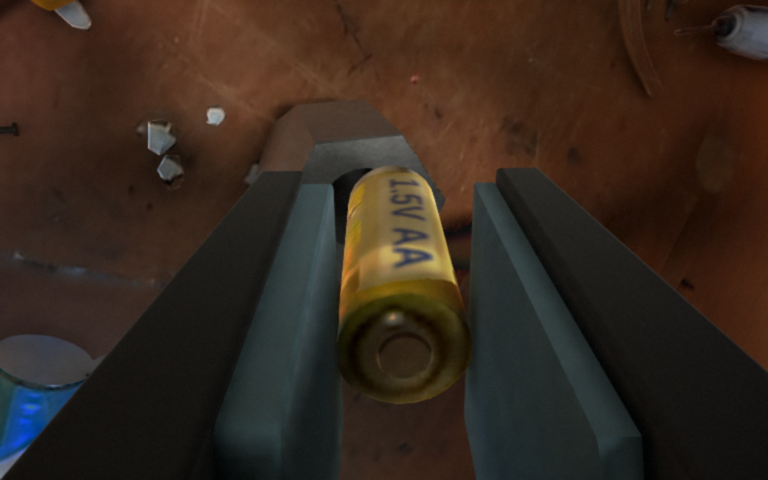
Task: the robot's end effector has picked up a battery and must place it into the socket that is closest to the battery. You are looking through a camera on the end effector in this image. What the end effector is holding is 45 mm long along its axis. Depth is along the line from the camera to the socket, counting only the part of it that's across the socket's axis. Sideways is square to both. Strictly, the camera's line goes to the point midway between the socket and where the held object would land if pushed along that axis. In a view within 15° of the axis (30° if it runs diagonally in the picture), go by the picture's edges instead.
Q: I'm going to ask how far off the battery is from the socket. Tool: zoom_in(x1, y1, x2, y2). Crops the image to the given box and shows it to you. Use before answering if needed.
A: zoom_in(230, 30, 600, 400)
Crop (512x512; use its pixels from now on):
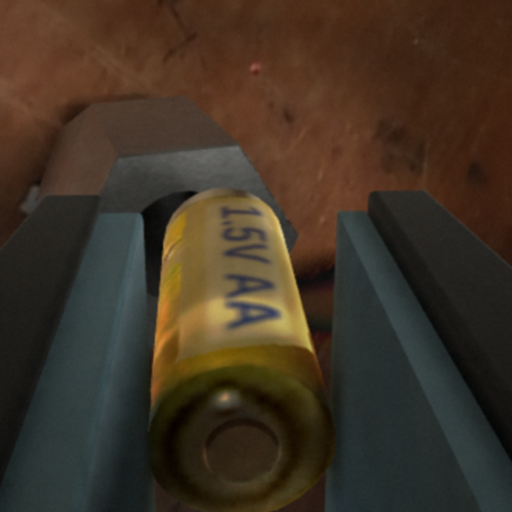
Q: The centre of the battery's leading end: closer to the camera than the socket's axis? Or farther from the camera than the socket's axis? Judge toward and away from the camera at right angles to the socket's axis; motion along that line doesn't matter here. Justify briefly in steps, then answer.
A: Leading end at [223, 242], socket at [186, 250]
Gap along the axis ≈ 28.2 mm
Pushed straight in, it lands at [181, 183]
Its miss has a component of 59.9 px closer to the camera
Scale that way ≈ 6.26 px/mm
Offset = 59.9 / 6.26 = 9.6 mm
Answer: closer
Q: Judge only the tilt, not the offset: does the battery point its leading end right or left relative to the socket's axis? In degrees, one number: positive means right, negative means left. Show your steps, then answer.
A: Leading end at [223, 242]
30 mm back along its center line: [234, 358]
If it were straight, that would be at [297, 348]
The difference has a component of 59.0 px left
At about 11.24 px/mm, that's 59.0 / 11.24 = 5.2 mm
Its tail end leans asin(5.2 / 30) = 10° that way, so its leading end points right
Answer: +10
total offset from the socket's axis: 10.7 mm
